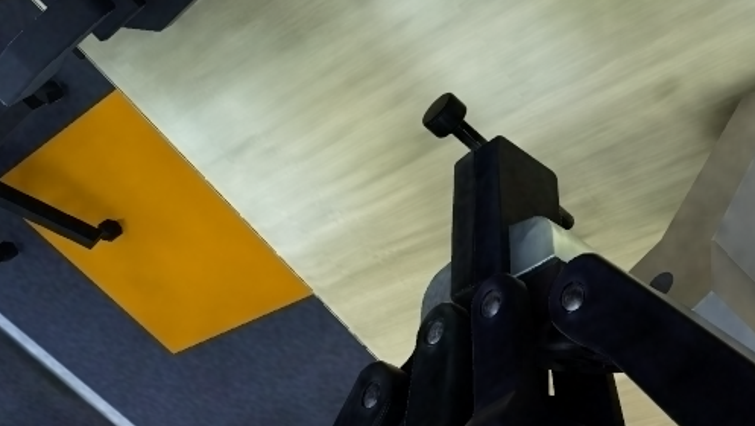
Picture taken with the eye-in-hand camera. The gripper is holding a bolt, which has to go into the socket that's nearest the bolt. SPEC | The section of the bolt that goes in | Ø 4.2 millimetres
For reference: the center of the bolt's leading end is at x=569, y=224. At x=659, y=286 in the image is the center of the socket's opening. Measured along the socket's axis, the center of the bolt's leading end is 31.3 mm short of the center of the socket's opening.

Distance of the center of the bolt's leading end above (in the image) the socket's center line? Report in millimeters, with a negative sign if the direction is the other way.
-4.6

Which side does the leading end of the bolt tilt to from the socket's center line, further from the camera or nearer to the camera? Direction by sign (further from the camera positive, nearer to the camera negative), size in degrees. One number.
9

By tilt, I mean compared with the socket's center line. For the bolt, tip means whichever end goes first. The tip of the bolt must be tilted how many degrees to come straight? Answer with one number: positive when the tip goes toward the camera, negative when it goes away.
+9°

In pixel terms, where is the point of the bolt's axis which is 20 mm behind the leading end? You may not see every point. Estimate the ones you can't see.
x=516, y=178

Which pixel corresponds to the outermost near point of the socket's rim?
x=667, y=293

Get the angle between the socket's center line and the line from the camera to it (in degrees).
58°

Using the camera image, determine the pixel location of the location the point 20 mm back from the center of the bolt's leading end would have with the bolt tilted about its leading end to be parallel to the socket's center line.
x=515, y=172

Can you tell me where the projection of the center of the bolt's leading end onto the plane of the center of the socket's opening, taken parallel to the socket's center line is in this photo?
x=649, y=300
